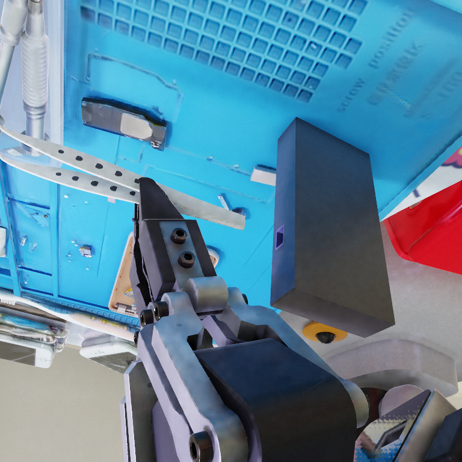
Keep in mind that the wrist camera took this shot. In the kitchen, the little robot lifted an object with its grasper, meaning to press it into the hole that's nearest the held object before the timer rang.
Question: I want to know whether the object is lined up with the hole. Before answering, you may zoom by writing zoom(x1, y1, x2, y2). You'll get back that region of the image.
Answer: zoom(180, 170, 300, 290)
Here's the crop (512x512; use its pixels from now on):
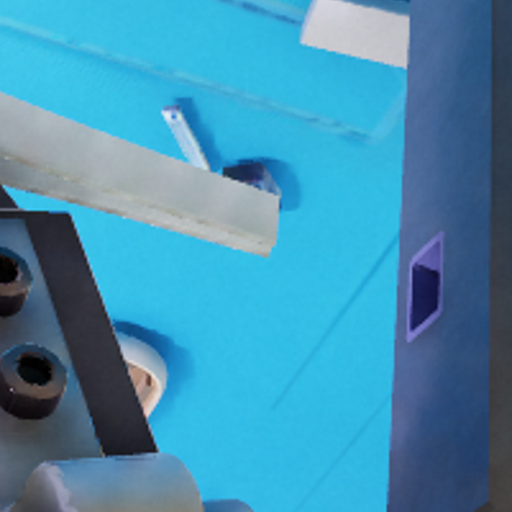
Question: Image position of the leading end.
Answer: (273, 226)
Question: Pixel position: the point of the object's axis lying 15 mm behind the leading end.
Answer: (138, 183)
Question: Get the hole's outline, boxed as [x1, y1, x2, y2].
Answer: [409, 238, 440, 334]
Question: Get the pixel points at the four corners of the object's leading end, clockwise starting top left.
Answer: (279, 193), (277, 241), (266, 260), (269, 212)
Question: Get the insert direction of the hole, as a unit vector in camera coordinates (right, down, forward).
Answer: [0.89, 0.34, 0.31]
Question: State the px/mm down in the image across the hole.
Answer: 9.3
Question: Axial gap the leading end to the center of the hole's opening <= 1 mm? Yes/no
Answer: no
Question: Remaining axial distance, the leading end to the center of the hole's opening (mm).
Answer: 19 mm
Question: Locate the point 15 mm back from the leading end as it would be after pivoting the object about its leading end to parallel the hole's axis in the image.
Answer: (144, 175)
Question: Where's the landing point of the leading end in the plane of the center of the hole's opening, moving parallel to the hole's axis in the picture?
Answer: (425, 287)
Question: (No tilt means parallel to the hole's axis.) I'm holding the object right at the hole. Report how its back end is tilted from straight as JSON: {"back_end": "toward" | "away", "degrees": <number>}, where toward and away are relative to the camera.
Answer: {"back_end": "away", "degrees": 6.6}
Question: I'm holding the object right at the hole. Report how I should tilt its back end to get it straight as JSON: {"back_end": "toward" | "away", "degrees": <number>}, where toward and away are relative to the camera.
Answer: {"back_end": "toward", "degrees": 6.6}
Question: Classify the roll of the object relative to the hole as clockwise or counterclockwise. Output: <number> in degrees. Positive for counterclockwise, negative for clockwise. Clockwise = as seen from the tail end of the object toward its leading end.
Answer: 9.9
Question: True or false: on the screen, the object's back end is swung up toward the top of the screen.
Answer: False
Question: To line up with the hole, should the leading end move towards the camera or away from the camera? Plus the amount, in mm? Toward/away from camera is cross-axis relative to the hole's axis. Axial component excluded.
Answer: 0 mm
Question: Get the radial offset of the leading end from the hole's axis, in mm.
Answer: 0
